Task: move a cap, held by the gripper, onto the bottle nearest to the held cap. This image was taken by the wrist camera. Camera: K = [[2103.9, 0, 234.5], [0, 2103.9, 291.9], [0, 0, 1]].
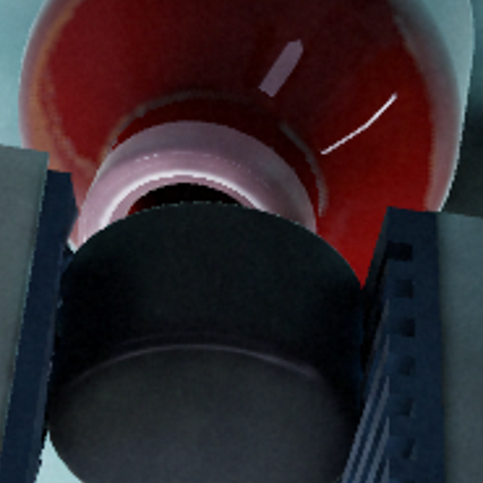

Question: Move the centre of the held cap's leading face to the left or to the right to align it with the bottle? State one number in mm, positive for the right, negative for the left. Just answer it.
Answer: -2.9
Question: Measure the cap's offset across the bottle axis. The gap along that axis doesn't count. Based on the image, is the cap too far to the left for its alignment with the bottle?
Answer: No
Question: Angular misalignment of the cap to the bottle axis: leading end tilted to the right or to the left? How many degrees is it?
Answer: left, 10°
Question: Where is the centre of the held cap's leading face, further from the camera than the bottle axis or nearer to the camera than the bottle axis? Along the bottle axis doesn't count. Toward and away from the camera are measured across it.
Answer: nearer
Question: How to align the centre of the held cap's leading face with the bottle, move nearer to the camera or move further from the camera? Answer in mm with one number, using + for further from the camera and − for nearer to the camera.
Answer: 5.8
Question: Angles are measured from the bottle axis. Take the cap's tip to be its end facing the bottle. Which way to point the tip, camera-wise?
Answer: Away from the camera.
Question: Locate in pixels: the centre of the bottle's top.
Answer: (192, 256)
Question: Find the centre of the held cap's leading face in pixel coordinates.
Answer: (211, 307)
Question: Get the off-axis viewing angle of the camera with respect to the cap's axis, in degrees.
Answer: 49°
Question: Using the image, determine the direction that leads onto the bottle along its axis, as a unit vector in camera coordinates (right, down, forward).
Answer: [0.16, -0.53, 0.83]
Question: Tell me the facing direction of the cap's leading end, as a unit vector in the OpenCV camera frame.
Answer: [0.05, -0.75, 0.66]
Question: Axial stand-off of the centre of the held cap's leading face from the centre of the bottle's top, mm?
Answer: 15.4 mm
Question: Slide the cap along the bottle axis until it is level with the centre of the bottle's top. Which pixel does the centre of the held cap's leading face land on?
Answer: (240, 214)
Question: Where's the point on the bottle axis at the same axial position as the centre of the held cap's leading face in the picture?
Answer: (161, 350)
